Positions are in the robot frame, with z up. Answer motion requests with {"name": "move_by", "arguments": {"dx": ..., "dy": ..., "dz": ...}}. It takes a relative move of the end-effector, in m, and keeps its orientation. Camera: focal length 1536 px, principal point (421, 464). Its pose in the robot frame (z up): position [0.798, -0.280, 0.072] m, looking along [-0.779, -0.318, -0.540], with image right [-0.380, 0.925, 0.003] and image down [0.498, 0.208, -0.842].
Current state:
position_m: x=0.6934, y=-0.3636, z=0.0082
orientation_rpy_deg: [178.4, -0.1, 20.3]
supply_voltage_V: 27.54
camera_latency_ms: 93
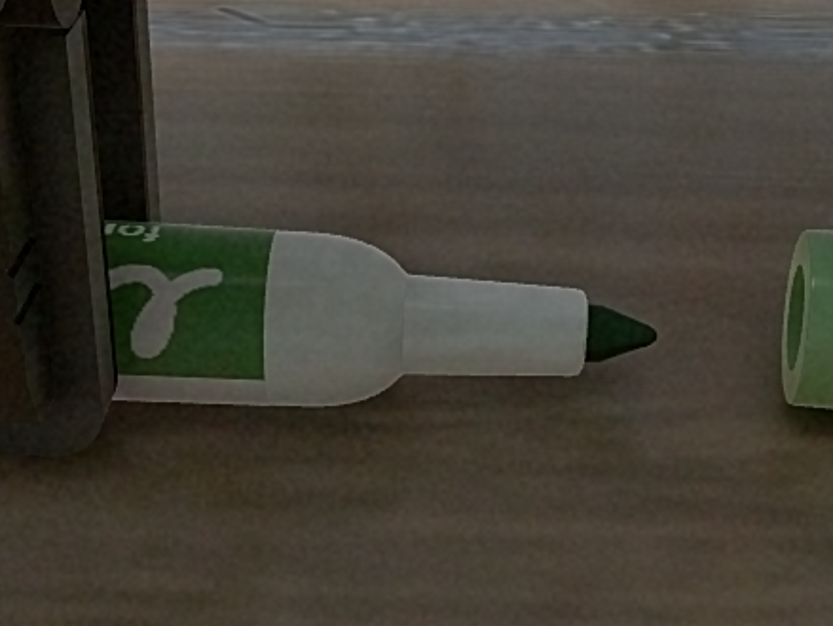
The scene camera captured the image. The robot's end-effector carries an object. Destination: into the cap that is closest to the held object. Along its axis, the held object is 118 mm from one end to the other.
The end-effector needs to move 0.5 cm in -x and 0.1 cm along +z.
{"name": "move_by", "arguments": {"dx": -0.0050, "dy": 0.0000, "dz": 0.0010}}
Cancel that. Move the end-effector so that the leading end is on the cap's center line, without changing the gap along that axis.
{"name": "move_by", "arguments": {"dx": 0.0000, "dy": 0.0000, "dz": 0.0027}}
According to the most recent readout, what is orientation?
[178.4, -0.1, 20.3]
